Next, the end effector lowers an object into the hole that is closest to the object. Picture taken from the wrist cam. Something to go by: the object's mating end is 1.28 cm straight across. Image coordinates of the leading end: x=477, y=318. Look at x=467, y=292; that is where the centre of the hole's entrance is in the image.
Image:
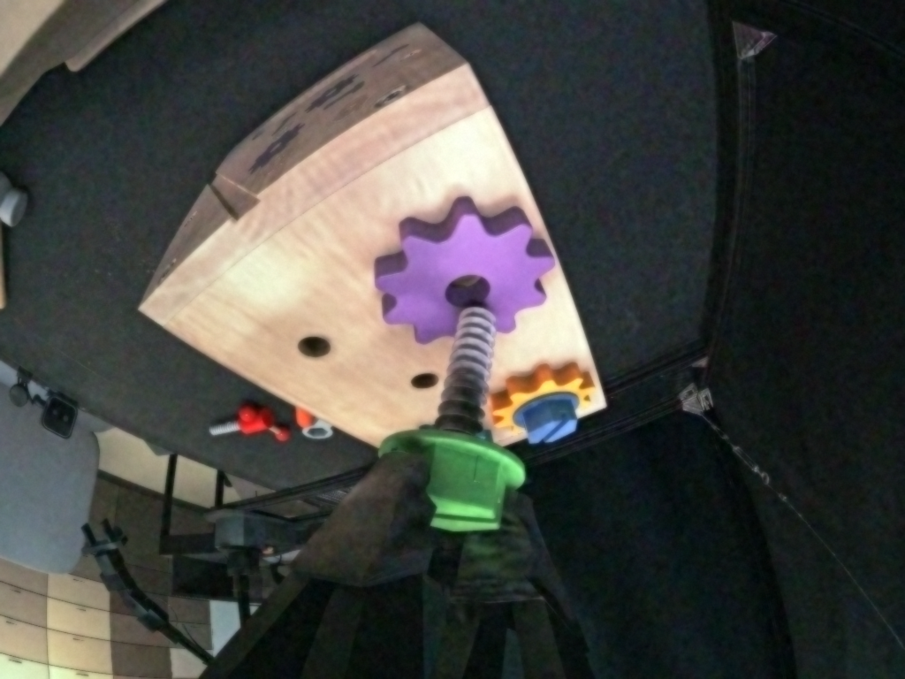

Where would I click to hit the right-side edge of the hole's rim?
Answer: x=490, y=286
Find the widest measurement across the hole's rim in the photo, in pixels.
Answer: 45 px
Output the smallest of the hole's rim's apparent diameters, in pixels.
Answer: 31 px
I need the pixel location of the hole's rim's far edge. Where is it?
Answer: x=471, y=306
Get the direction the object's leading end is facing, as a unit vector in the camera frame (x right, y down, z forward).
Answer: [0.17, -0.74, 0.65]
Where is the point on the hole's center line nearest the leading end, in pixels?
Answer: x=470, y=301
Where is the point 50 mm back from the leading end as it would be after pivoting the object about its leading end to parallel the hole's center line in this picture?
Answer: x=519, y=479
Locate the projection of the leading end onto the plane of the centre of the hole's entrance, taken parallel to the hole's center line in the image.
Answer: x=475, y=309
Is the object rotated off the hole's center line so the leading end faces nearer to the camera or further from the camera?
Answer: further
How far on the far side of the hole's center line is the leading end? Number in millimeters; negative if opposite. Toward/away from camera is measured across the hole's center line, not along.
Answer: +8.4
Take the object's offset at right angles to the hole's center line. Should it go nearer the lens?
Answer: Yes
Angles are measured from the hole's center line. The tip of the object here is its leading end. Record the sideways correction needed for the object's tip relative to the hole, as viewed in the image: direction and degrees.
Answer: Left, 18°
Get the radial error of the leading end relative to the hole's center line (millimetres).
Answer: 8.4 mm
